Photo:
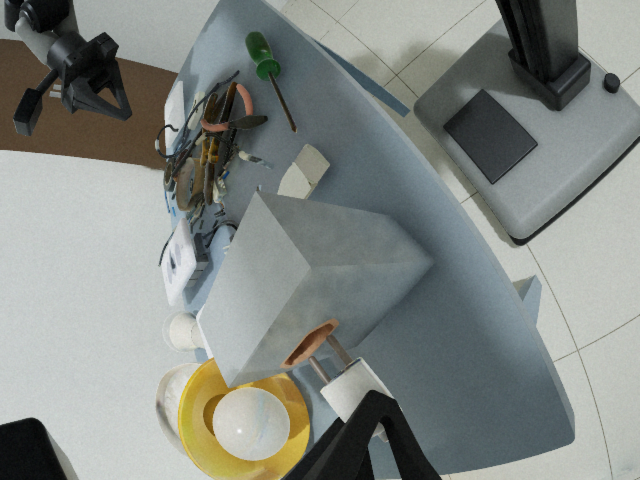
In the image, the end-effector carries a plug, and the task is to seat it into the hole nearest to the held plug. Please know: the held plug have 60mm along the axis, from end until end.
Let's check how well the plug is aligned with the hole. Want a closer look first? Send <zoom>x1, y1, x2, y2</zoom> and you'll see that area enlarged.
<zoom>210, 260, 420, 470</zoom>
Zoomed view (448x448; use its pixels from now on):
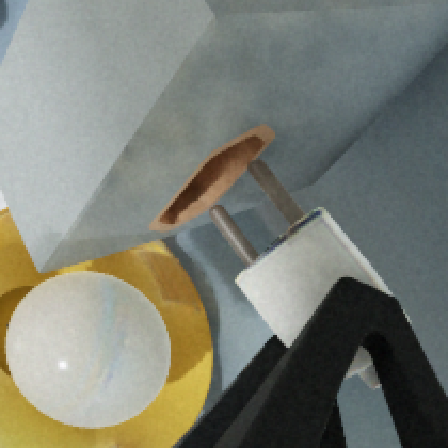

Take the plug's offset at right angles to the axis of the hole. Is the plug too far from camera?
Yes
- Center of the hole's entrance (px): [210, 183]
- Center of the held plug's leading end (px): [232, 185]
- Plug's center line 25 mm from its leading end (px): [293, 265]
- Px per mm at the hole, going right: 4.2
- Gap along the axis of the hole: 2.0 mm
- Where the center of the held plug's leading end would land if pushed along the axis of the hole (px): [227, 178]
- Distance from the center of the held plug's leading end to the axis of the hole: 6.0 mm
